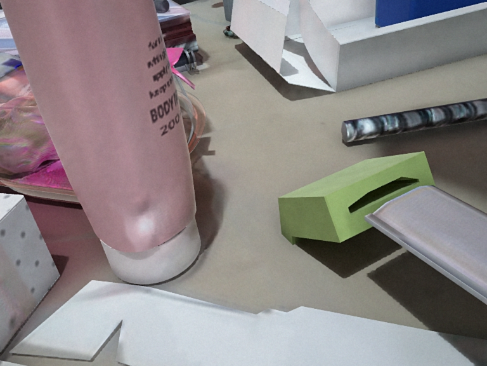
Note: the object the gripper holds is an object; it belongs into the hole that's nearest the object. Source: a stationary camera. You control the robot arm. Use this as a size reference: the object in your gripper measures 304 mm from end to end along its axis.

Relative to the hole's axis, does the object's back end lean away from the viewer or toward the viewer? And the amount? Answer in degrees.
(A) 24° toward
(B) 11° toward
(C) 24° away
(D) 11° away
D
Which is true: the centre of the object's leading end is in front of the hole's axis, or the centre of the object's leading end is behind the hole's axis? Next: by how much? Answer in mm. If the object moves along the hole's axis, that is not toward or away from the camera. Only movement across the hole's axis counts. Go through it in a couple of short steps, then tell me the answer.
Leading end at [399, 199], hole at [384, 192]
Gap along the axis ≈ 10.5 mm
Pushed straight in, it lands at [380, 199]
Its miss has a component of 3.6 px toward the viewer
Scale that way ≈ 2.29 px/mm
Offset = 3.6 / 2.29 = 1.6 mm
=> In front, 1.6 mm
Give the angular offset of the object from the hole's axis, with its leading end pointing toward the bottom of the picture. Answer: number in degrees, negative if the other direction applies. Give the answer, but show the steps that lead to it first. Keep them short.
Leading end at [399, 199]
20 mm back along its center line: [446, 227]
If it were straight, that would be at [442, 198]
The difference has a component of 28.8 px toward the bottom of the picture
At about 3.25 px/mm, that's 28.8 / 3.25 = 8.9 mm
Its back end leans asin(8.9 / 20) = 26° that way, so its leading end points toward the top of the picture
=> -26
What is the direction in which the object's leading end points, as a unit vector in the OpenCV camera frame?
[-0.49, -0.41, 0.77]
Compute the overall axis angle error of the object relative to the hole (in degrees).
28°
